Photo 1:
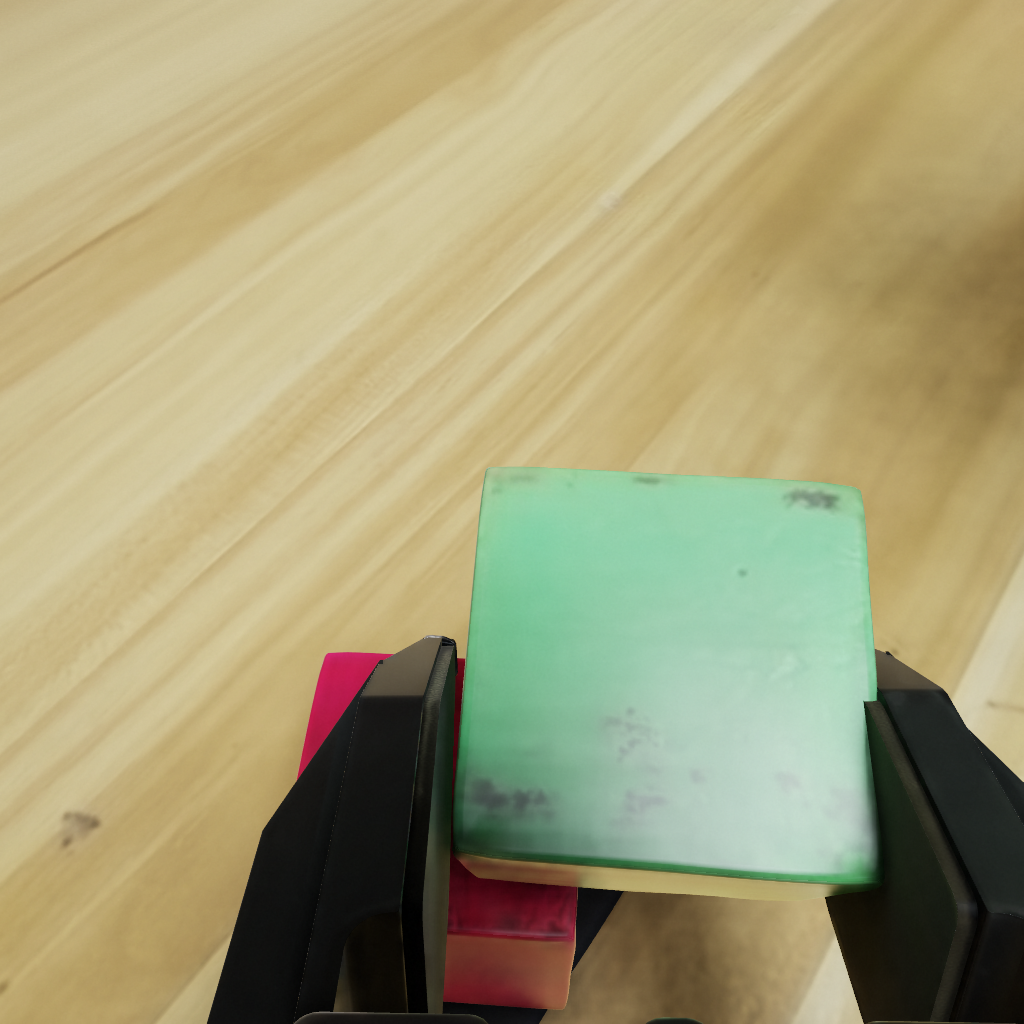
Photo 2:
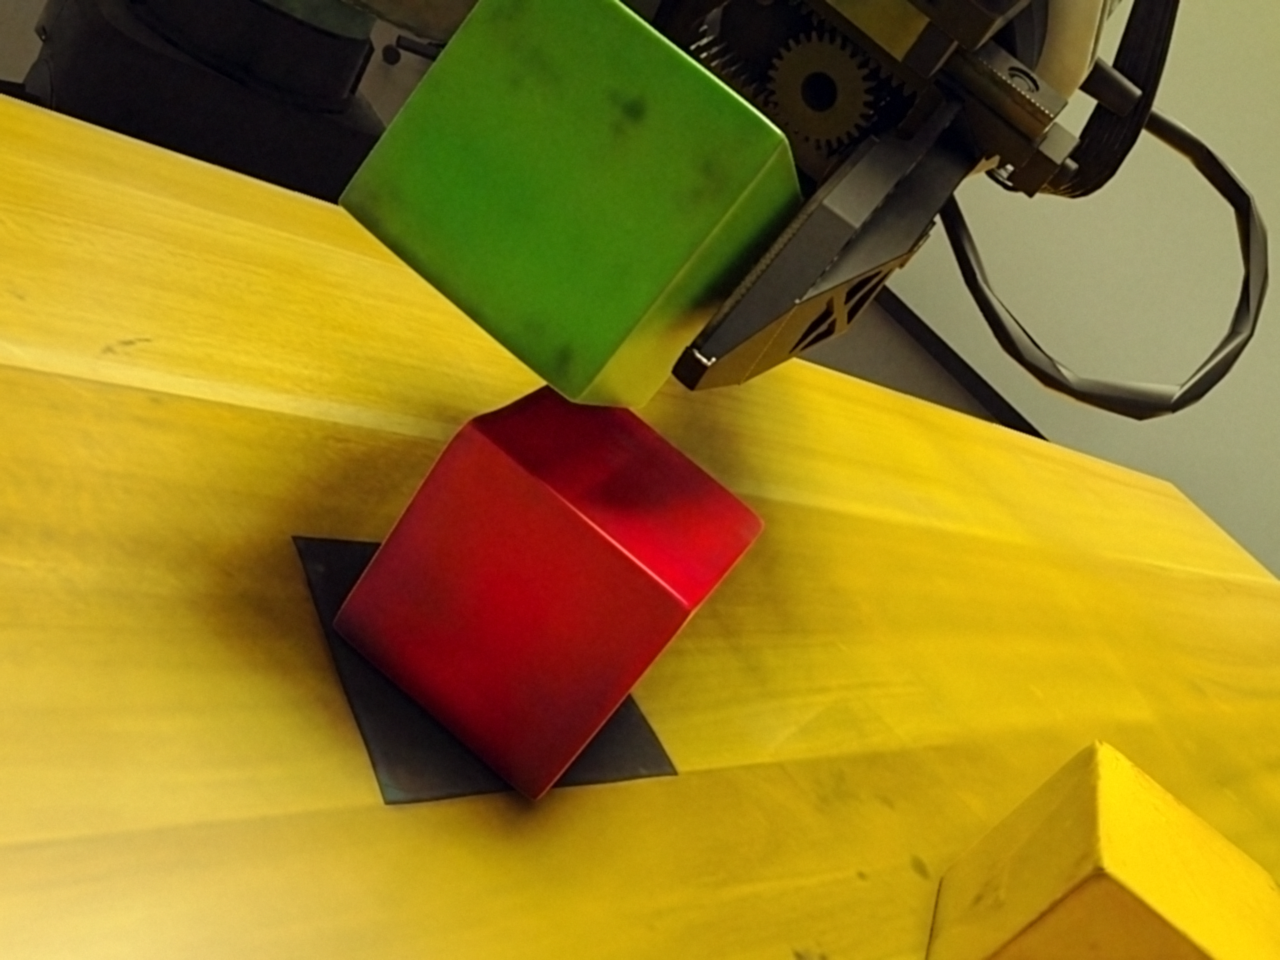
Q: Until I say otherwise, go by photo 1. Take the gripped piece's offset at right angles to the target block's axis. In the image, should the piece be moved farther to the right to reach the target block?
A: No
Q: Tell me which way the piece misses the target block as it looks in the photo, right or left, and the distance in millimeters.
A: Right, 26 millimeters
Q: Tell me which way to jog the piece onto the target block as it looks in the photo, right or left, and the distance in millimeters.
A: Left, 26 millimeters
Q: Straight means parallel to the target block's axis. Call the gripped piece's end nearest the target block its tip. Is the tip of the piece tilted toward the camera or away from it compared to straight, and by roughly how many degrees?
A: Away from the camera, 15°
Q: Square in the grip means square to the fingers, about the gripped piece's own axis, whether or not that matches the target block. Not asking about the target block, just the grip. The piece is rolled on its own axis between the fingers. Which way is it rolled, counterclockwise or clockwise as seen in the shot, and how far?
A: Clockwise, 3°
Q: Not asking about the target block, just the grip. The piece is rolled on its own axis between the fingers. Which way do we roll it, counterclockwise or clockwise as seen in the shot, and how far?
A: Counterclockwise, 3°
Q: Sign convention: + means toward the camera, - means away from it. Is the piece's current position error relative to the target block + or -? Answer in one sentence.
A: The error is -.
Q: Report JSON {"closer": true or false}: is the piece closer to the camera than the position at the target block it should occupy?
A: {"closer": false}
